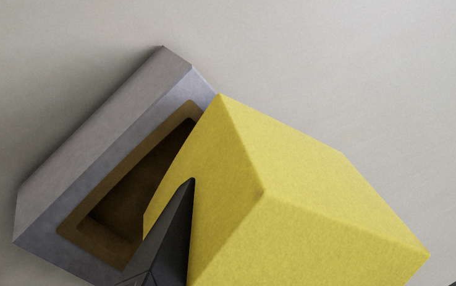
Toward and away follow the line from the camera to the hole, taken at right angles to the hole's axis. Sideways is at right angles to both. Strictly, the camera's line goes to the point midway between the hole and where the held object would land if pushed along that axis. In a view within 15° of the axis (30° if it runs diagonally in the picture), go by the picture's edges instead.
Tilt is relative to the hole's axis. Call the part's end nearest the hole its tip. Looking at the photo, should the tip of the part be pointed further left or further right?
It should be pointed further left.
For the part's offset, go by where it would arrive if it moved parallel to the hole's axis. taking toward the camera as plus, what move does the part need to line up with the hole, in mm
-1.9 mm
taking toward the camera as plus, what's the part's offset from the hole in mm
+1.9 mm
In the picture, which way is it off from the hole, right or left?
right
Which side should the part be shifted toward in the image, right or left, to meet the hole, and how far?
Left, 26.8 mm
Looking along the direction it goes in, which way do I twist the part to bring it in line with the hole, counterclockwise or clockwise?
Twist it 21° clockwise.
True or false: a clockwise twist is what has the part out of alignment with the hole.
False
